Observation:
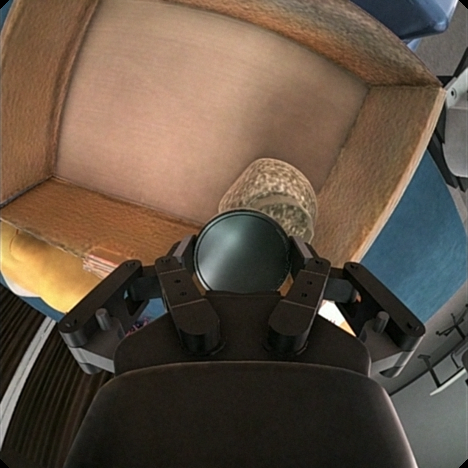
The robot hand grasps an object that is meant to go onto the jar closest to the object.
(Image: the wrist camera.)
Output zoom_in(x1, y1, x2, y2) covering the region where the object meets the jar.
zoom_in(90, 110, 350, 370)
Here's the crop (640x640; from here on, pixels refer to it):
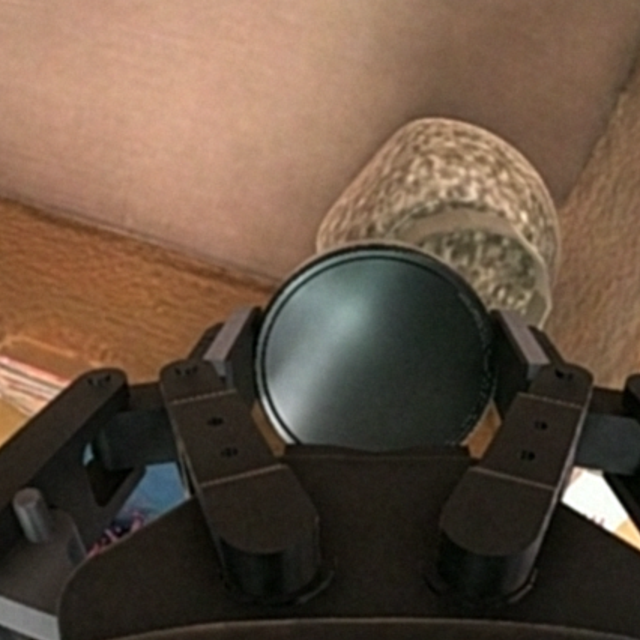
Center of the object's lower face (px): (374, 352)
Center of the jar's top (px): (464, 309)
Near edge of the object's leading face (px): (344, 242)
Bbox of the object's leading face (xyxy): [262, 239, 486, 453]
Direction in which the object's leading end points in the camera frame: [0.02, -0.21, 0.98]
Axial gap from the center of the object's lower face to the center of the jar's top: 18.3 mm
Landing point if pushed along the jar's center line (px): (371, 319)
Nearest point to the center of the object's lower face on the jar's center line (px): (476, 341)

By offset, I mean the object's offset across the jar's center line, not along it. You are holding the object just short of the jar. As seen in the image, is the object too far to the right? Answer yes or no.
No

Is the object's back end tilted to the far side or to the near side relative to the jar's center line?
Near side

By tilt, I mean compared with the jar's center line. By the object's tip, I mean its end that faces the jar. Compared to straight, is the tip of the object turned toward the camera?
No
